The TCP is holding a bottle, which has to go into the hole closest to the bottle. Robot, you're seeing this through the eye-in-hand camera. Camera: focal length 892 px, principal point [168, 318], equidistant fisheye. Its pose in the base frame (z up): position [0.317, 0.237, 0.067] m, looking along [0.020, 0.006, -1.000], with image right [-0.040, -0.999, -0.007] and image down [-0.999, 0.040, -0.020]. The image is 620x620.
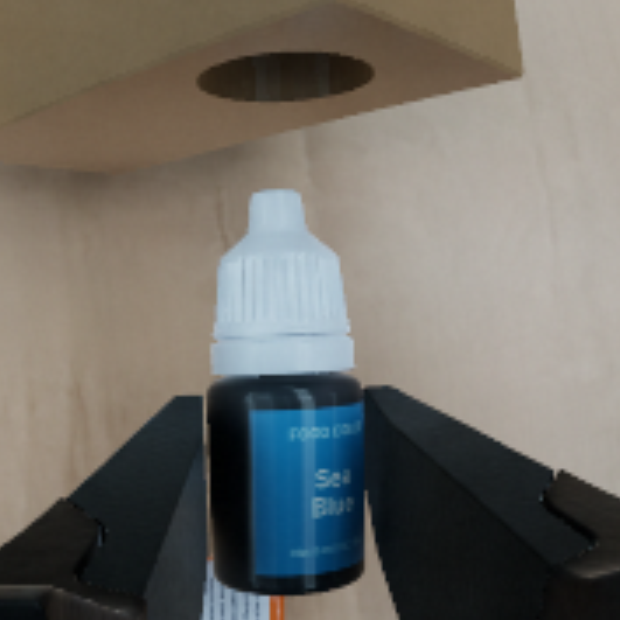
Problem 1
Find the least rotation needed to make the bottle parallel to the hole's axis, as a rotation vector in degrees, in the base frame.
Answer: [0, 0, 0]
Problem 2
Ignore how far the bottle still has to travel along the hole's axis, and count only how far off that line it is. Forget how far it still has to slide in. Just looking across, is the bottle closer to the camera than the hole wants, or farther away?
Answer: farther away
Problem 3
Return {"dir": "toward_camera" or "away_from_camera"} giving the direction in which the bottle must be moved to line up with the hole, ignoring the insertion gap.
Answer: {"dir": "toward_camera"}
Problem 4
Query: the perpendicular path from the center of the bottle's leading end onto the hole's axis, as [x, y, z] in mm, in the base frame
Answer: [0.0, -1.7, 3.5]
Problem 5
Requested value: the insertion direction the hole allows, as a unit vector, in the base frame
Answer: [1.00, 0.00, 0.00]
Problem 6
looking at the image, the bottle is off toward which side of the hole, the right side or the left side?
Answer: the left side
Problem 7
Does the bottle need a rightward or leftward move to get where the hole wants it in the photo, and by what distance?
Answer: Rightward, 2 mm
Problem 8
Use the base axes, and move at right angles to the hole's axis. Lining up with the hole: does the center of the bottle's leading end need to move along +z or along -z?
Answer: +z
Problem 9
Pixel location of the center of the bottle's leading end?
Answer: [275, 192]
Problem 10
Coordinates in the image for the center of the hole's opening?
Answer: [285, 79]
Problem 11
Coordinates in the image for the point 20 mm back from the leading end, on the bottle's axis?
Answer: [282, 357]
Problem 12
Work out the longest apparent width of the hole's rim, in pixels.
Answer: 179
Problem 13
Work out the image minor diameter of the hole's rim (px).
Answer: 50
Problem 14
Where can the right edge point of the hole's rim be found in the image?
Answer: [375, 75]
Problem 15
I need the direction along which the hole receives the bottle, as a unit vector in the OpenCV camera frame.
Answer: [-0.04, -1.00, 0.02]
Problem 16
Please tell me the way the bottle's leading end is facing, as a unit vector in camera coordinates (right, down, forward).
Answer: [-0.04, -1.00, 0.02]
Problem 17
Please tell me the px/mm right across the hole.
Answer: 8.3
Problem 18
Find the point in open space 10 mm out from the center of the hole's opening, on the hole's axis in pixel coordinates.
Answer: [290, 160]
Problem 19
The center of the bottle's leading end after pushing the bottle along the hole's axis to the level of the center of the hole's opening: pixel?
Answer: [268, 87]
